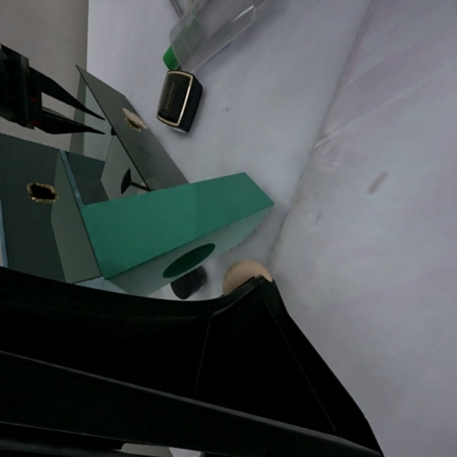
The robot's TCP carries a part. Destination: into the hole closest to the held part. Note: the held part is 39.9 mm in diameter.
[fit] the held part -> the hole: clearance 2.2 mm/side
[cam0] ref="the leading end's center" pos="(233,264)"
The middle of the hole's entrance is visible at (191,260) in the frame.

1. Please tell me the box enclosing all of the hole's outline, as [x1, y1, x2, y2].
[162, 243, 215, 278]
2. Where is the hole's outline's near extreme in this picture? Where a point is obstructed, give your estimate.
(182,255)
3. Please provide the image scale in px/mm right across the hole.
1.3
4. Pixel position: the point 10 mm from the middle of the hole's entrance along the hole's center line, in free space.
(197,271)
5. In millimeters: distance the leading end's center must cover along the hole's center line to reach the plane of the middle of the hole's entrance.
19.8 mm
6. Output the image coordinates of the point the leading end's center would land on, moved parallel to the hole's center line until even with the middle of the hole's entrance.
(220,245)
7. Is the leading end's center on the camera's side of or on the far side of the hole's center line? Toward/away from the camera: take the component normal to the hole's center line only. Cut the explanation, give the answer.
Far side
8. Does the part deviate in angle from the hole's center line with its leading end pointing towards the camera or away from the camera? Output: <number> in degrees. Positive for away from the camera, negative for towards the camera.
-1
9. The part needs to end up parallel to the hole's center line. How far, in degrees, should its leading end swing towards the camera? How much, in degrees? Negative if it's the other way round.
-1
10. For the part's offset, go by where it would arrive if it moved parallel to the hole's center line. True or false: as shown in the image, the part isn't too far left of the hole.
True
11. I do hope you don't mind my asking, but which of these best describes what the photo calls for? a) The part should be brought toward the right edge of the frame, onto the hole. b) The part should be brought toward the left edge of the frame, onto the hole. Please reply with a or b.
b
